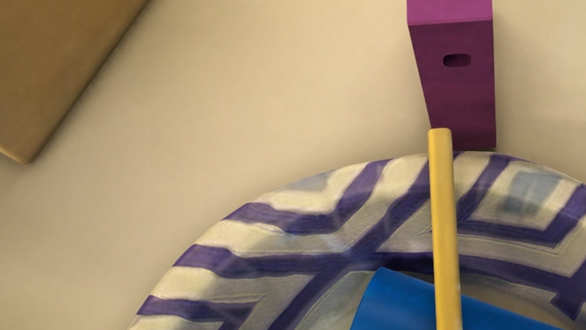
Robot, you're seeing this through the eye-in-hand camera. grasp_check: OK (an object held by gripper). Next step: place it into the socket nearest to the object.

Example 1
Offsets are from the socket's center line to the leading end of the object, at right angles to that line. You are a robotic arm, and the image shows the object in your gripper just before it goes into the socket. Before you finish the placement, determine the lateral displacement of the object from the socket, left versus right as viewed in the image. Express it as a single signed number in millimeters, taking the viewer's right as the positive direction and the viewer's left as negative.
-4 mm
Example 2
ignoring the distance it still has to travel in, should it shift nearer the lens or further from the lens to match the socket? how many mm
nearer the lens, 2 mm
